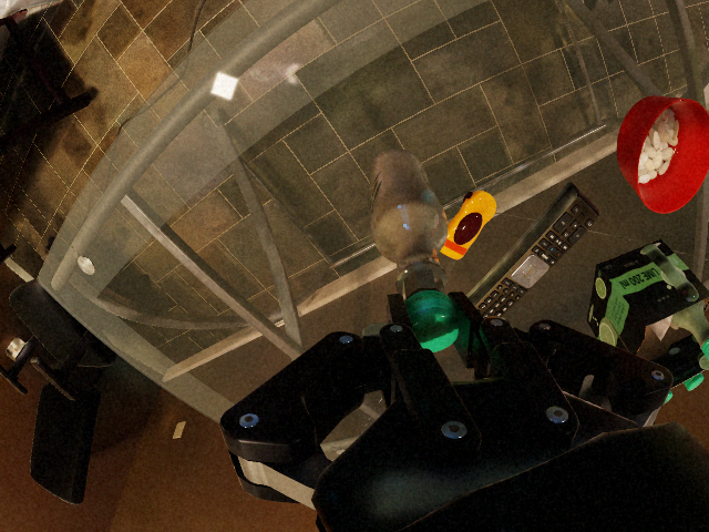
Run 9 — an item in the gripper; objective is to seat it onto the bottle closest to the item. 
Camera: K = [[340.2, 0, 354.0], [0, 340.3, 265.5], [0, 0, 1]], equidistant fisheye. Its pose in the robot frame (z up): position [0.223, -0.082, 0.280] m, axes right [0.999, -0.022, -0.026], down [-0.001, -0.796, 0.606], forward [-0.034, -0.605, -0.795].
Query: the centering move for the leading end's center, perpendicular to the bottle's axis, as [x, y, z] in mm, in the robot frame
[-0.7, 3.1, 0.0]

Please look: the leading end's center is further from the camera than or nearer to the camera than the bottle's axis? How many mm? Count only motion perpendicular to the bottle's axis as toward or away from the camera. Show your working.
Leading end at (426, 310), bottle at (425, 303)
Gap along the axis ≈ 1.3 mm
Pushed straight on, it lands at (426, 308)
Its miss has a component of 4.6 px further from the camera
Scale that way ≈ 1.48 px/mm
Offset = 4.6 / 1.48 = 3.1 mm
So: 3.1 mm further

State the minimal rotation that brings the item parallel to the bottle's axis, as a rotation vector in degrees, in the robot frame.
[1, -1, 0]

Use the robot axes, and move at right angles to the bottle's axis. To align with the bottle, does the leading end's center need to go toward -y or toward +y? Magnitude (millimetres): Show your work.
Move to the right ≈ 0.1 mm, along [0.97, 0.25, 0.00]
Move further from the camera ≈ -3.1 mm, along [0.25, -0.97, 0.00]
y: 0.1 × 0.25 + -3.1 × -0.97 = 3.0 mm
So: 3.0 mm +y

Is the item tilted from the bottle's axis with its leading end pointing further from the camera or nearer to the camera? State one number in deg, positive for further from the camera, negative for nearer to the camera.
1

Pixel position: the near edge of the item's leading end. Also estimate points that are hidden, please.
(422, 290)

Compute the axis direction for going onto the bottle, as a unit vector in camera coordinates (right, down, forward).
[0.03, -0.61, 0.80]
